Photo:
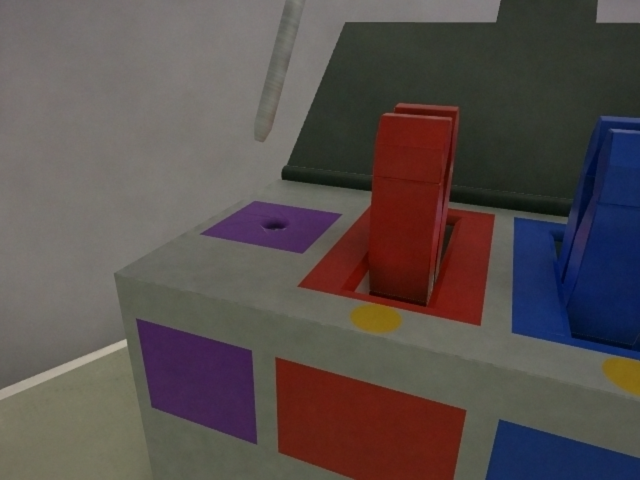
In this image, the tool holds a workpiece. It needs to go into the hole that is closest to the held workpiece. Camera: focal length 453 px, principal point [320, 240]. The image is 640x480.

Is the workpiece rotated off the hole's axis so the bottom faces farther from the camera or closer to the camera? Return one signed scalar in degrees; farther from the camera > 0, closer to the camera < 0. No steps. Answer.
-11
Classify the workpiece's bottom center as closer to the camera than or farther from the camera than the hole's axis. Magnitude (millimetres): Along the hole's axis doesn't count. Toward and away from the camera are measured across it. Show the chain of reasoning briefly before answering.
Bottom at [259, 141], hole at [275, 223]
Gap along the axis ≈ 28.1 mm
Pushed straight in, it lands at [262, 235]
Its miss has a component of 11.3 px closer to the camera
Scale that way ≈ 1.23 px/mm
Offset = 11.3 / 1.23 = 9.2 mm
=> Closer, 9.2 mm
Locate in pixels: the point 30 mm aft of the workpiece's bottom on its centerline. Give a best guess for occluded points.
[288, 29]
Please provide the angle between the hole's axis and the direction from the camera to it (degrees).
68°
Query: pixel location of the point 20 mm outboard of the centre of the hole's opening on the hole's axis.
[273, 162]
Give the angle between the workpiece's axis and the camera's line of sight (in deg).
89°
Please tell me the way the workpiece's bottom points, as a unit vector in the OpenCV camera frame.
[-0.28, 0.94, 0.18]
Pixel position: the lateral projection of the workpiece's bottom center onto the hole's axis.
[272, 135]
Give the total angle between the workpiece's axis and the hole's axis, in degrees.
20°
